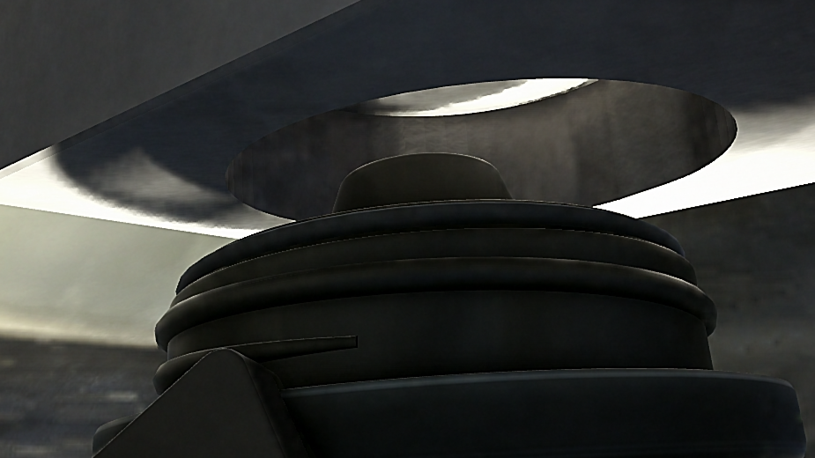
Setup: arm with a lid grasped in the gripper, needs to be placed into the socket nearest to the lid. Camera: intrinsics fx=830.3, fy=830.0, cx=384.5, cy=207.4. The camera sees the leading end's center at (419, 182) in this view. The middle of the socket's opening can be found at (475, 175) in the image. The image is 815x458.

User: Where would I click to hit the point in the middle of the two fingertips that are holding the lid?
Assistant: (241, 447)

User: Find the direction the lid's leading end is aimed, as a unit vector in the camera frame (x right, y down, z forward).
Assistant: [-0.06, -0.94, 0.33]

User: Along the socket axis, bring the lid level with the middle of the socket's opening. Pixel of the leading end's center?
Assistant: (418, 169)

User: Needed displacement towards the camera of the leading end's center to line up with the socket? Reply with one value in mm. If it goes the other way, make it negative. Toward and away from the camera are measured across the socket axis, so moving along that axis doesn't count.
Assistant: -6.3

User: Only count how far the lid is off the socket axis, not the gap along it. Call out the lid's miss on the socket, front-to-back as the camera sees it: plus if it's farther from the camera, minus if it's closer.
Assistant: -6.3 mm

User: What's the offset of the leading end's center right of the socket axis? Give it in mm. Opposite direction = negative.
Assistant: -8.6

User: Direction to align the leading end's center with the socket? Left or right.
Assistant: Right

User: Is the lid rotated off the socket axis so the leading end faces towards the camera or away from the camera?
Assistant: Away
